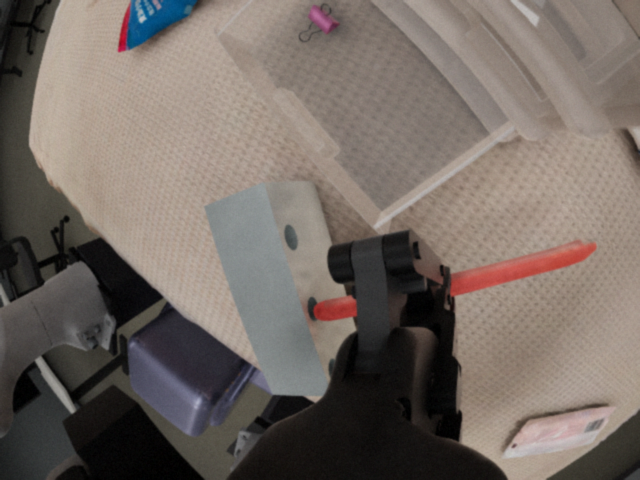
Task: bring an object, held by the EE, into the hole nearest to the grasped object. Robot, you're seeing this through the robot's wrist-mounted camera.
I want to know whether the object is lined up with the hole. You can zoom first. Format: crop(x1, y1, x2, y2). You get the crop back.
crop(270, 260, 370, 360)
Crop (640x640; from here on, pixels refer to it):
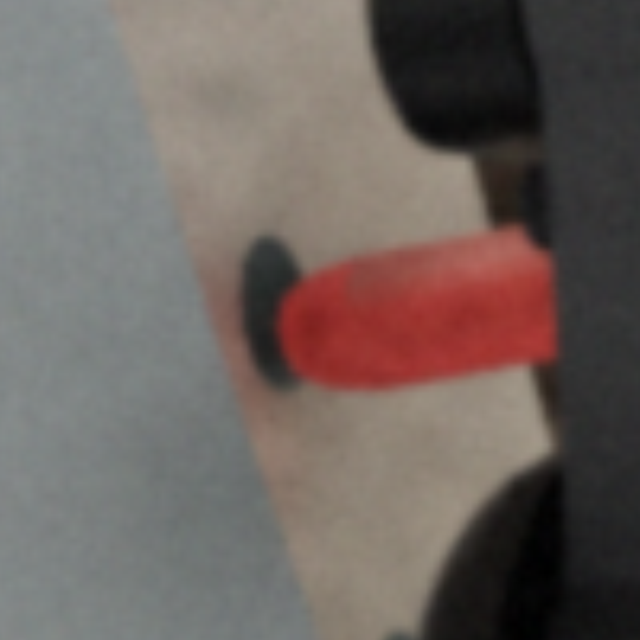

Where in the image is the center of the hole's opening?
(277, 314)

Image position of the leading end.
(296, 334)

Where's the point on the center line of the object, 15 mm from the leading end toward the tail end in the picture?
(425, 314)

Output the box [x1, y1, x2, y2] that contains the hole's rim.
[240, 234, 313, 394]

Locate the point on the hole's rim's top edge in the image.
(266, 234)

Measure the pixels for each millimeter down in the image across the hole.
9.2

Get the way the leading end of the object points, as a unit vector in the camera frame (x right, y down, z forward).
[-0.91, 0.23, 0.35]

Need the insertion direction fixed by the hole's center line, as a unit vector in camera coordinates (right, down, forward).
[-0.90, 0.22, 0.37]

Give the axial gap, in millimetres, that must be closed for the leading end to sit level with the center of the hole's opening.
1 mm

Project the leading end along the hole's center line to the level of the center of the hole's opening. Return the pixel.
(287, 336)

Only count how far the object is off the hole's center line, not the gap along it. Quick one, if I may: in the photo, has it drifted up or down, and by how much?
Down, 3 mm

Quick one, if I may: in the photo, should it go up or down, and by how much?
Up, 3 mm
